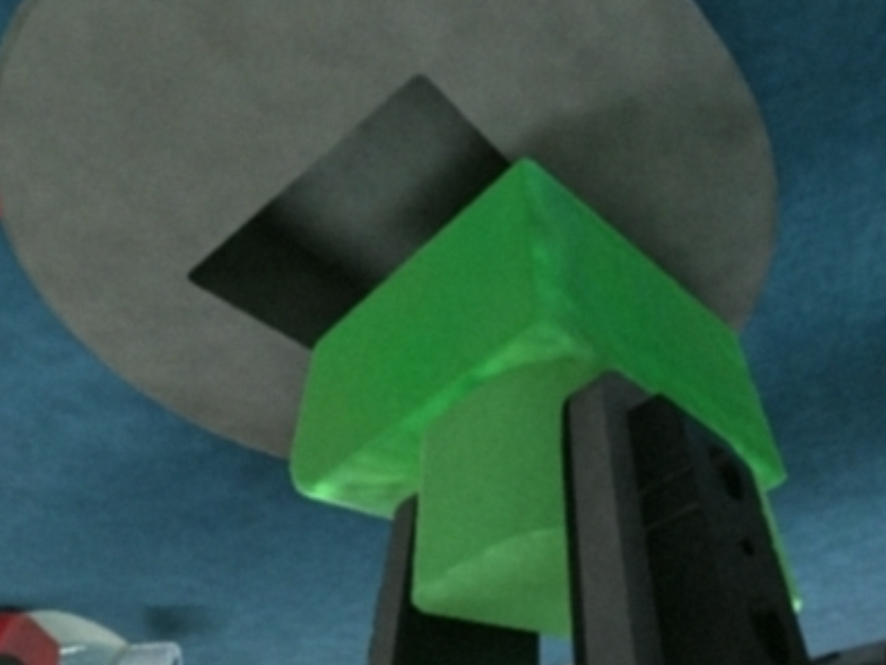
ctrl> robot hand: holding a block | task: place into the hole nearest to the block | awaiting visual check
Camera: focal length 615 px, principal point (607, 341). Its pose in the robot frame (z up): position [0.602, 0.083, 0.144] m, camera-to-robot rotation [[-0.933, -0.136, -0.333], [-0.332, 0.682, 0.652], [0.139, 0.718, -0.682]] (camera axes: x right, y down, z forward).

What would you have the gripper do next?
Tilt the block's back end 3 degrees closer to the camera, pivoting on its leading end. Roll it 6 degrees clockwise, as seen from its back end. Shift the block 20 mm left and 6 mm closer to the camera. Then slide it straight in.
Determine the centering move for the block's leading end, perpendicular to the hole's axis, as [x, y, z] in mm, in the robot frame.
[21.1, -2.0, 0.0]
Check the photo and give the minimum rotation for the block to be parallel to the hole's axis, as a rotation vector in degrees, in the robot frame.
[3, 1, 0]
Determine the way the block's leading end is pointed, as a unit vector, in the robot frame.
[0.02, -0.05, -1.00]
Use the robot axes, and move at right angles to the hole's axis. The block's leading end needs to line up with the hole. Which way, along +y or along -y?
-y
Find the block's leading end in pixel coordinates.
(537, 336)
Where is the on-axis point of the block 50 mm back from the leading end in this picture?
(557, 574)
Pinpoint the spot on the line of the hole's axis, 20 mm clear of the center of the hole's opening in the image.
(431, 368)
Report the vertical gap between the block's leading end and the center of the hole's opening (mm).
6 mm
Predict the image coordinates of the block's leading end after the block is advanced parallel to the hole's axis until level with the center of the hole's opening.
(536, 316)
